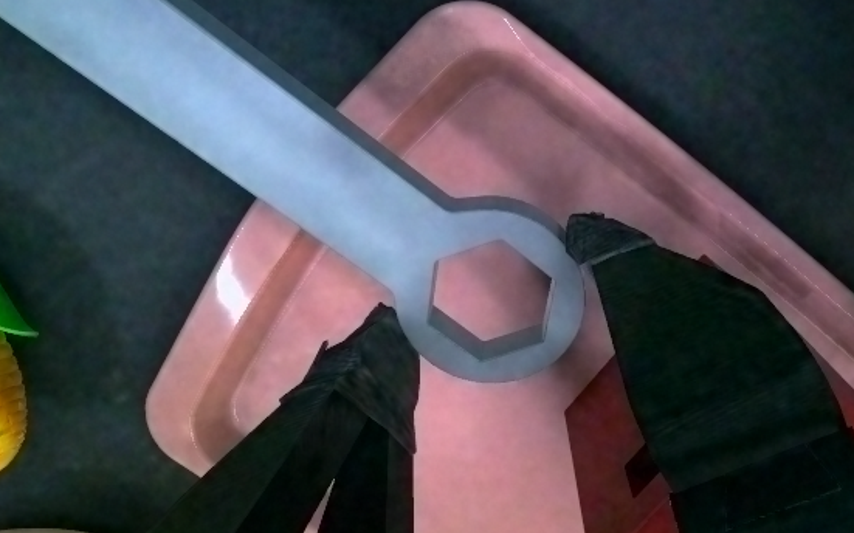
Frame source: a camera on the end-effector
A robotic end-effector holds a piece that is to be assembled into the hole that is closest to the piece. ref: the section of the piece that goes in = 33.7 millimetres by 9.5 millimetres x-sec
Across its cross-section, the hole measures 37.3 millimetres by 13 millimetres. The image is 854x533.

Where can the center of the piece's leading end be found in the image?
[563, 343]
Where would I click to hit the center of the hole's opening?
[685, 421]
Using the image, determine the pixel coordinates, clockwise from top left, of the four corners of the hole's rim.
[736, 344], [755, 369], [633, 499], [623, 466]
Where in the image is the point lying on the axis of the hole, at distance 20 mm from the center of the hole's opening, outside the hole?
[614, 368]
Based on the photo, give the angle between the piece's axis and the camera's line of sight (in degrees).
72 degrees
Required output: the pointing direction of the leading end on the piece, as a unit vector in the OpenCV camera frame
[0.77, 0.58, 0.25]
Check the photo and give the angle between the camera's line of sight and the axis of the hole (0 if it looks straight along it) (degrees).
62 degrees
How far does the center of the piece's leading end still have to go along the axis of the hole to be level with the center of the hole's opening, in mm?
30.7 mm
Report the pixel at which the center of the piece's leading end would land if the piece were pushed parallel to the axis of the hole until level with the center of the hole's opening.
[672, 423]
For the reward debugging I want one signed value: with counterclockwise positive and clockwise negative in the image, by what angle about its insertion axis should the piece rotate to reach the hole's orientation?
6°
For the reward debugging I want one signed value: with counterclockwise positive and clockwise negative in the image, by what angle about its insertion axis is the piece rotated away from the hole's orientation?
-6°
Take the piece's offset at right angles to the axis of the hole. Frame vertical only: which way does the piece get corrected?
Toward the top
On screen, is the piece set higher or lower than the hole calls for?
lower
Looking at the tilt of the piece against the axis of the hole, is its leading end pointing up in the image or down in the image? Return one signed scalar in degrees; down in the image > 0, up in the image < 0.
0
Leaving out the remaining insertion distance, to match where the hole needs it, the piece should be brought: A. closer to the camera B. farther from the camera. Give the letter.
A
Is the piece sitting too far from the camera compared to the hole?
Yes
